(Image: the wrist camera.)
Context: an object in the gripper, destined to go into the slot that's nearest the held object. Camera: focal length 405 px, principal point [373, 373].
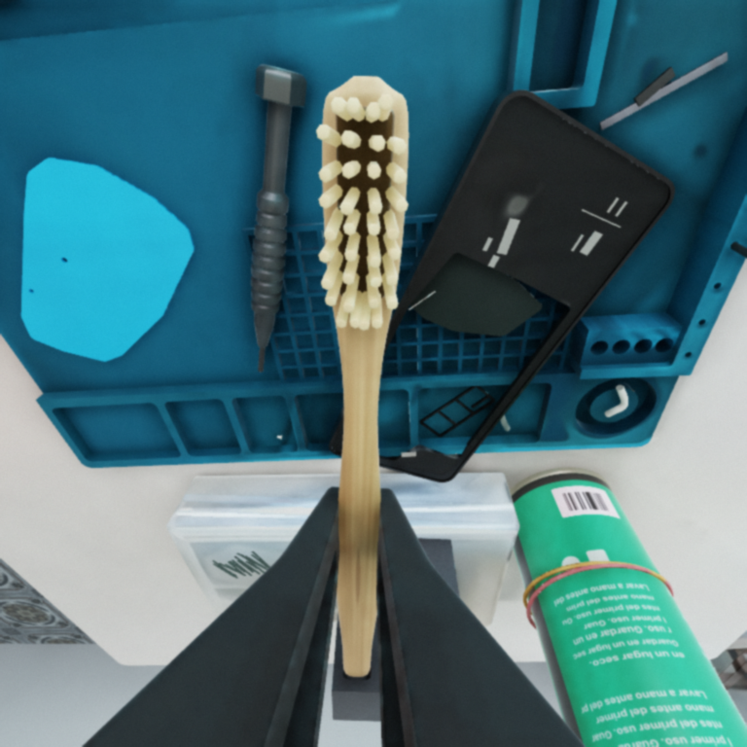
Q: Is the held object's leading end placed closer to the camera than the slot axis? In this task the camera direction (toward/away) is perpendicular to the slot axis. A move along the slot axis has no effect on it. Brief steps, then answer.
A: Leading end at [356, 673], slot at [357, 671]
Gap along the axis ≈ 5.9 mm
Pushed straight in, it lands at [356, 678]
Its miss has a component of 6.8 px closer to the camera
Scale that way ≈ 3.0 px/mm
Offset = 6.8 / 3.0 = 2.3 mm
Answer: yes
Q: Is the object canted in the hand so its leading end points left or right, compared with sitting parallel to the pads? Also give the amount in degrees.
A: 0°
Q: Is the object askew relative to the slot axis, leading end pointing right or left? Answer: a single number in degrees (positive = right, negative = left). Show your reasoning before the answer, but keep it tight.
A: Leading end at [356, 673]
50 mm back along its center line: [357, 611]
If it were straight, that would be at [360, 614]
The difference has a component of 2.4 px left
At about 3.18 px/mm, that's 2.4 / 3.18 = 0.8 mm
Its rear end leans asin(0.8 / 50) = 1° that way, so its leading end points right
Answer: +1
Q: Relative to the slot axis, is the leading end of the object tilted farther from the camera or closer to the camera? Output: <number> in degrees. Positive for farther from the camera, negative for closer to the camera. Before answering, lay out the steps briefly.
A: If it were straight, the object would be seen about 17° from end-on
It's seen about 18° from end-on
Its rear end leans 18 - 17 = 1° farther from the camera, so its leading end points closer to the camera
Answer: -1
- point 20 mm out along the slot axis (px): [358, 651]
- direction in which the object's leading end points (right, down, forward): [-0.03, 0.82, 0.58]
